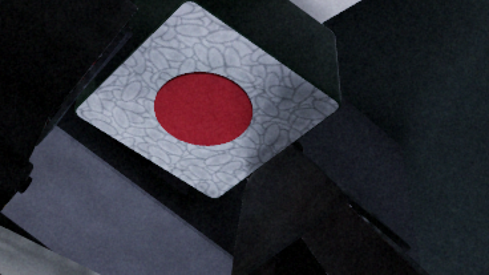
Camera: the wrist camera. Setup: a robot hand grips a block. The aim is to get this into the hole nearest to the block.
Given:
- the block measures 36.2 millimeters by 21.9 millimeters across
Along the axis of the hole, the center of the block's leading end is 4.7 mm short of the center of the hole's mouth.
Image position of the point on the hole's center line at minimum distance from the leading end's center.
[143, 100]
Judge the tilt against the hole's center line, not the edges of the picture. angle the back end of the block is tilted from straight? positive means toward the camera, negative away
+3.2°
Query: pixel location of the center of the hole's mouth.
[129, 112]
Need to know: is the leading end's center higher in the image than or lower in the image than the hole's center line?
Lower
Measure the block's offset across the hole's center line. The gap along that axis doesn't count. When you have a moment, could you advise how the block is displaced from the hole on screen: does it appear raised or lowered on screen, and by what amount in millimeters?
Lowered, 4.6 mm
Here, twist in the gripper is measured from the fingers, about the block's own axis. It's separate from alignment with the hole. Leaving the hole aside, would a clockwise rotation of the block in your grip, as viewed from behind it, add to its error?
No
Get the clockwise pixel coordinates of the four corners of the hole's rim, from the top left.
[75, 30], [198, 127], [187, 198], [48, 94]
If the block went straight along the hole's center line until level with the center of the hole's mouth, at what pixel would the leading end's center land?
[137, 133]
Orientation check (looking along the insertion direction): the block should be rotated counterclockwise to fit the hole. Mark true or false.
False
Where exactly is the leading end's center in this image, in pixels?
[151, 122]
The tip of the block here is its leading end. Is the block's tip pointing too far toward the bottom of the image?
Yes
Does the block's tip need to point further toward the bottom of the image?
No
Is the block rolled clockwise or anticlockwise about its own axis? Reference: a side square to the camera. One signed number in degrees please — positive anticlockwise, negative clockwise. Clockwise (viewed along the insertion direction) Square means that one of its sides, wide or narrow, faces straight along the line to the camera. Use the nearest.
+25.8
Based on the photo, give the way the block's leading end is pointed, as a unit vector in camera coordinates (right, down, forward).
[-0.59, 0.59, 0.56]
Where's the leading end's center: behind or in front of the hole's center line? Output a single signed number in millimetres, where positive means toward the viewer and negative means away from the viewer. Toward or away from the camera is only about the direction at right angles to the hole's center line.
+2.9
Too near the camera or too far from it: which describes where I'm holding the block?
Too near the camera.
